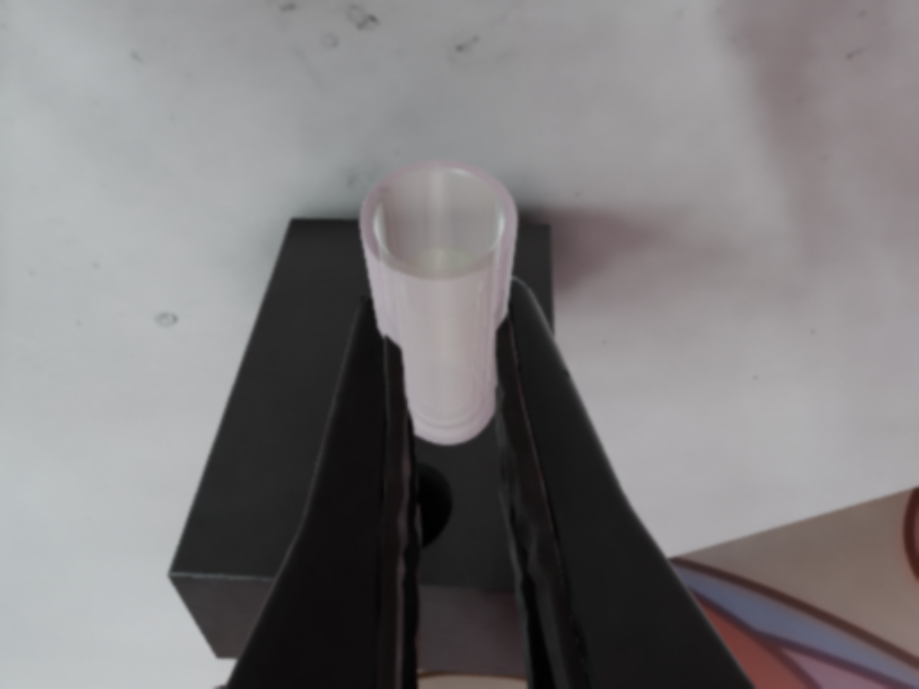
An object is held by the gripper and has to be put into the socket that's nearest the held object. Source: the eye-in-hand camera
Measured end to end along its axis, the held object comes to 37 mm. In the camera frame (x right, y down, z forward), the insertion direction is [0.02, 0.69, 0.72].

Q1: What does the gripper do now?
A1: Swing the object's rear end 12° away from the camera, pivoting on its leading end. Move the object 8.4 mm left and 5.0 mm away from the camera. Then guide it straight in.

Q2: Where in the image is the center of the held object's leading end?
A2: (444, 393)

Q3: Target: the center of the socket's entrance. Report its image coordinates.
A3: (399, 504)

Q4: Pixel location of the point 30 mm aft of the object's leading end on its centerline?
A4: (440, 258)

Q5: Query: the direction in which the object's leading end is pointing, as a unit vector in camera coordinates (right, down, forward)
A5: [0.00, 0.52, 0.85]

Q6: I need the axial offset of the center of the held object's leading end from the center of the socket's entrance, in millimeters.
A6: 33.7 mm

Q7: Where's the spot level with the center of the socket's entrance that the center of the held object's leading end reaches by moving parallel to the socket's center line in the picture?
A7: (451, 524)

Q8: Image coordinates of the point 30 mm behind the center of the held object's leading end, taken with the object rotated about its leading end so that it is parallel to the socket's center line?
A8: (435, 215)
